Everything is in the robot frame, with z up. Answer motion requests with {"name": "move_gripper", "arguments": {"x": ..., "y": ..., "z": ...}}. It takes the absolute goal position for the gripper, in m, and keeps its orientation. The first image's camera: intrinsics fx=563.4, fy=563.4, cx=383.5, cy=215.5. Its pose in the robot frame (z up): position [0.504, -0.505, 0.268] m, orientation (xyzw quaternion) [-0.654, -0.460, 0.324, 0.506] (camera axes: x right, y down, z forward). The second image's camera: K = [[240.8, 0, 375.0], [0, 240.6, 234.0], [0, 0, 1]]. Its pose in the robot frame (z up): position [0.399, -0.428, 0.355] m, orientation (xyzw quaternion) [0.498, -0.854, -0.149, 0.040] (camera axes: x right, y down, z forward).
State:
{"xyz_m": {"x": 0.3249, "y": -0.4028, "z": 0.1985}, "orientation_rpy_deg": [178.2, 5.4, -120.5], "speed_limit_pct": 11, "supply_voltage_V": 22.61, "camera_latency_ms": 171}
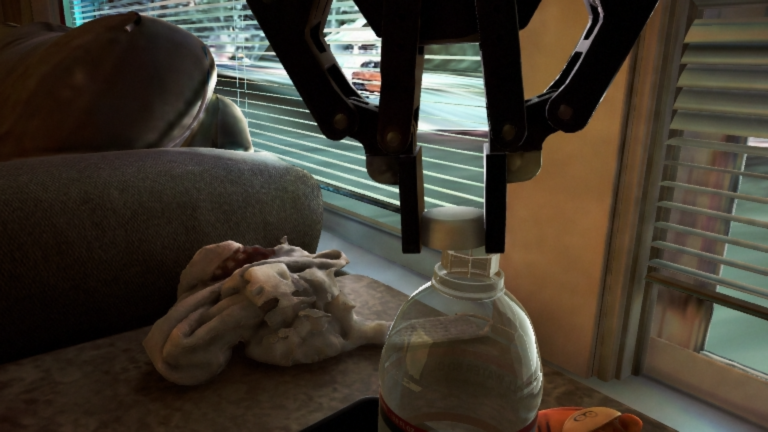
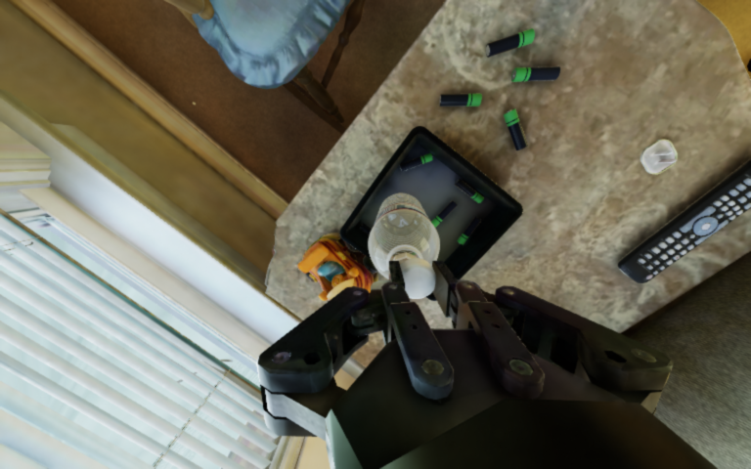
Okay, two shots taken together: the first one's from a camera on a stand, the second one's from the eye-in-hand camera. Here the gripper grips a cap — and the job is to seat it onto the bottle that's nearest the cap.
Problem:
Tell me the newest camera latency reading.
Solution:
171 ms
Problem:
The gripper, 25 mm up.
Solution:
{"name": "move_gripper", "arguments": {"x": 0.3249, "y": -0.4028, "z": 0.2235}}
